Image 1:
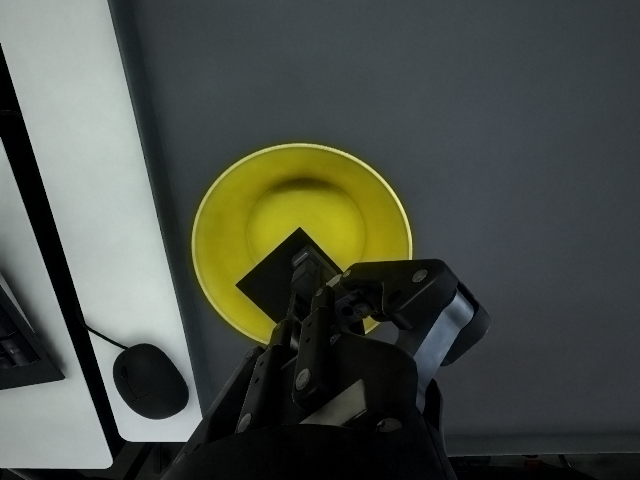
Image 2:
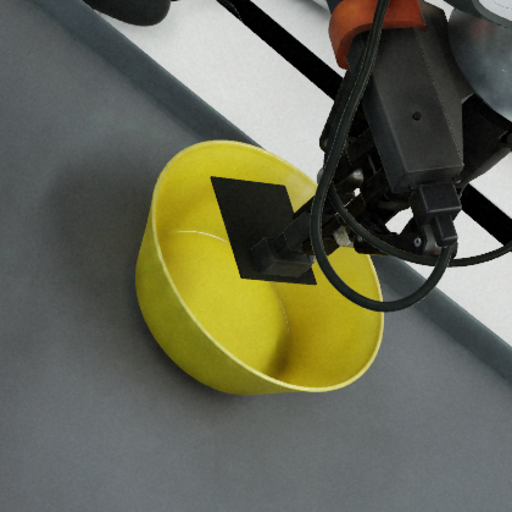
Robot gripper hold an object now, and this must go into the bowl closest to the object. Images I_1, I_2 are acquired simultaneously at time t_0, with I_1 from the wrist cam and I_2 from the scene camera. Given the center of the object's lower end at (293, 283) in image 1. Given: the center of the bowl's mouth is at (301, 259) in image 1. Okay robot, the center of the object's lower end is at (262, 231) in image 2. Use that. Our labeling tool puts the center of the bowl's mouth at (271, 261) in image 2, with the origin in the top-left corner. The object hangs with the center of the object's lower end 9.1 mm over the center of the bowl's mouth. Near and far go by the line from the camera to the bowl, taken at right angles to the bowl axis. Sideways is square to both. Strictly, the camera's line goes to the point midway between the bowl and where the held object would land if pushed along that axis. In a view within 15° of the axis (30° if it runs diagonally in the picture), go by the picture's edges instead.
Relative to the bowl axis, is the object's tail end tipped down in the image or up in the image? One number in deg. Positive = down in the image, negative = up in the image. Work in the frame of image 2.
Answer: 1
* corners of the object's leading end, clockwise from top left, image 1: (235, 284), (299, 226), (352, 281), (288, 333)
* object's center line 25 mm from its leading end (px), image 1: (290, 298)
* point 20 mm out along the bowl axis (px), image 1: (299, 269)
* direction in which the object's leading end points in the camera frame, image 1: [0.02, -0.28, 0.96]
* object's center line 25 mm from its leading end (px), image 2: (287, 211)
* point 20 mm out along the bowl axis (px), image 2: (290, 245)
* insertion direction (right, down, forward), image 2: [-0.59, 0.50, 0.64]
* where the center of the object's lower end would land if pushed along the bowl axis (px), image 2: (253, 239)
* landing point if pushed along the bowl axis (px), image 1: (295, 278)
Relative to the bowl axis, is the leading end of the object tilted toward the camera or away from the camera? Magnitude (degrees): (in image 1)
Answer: 1° away
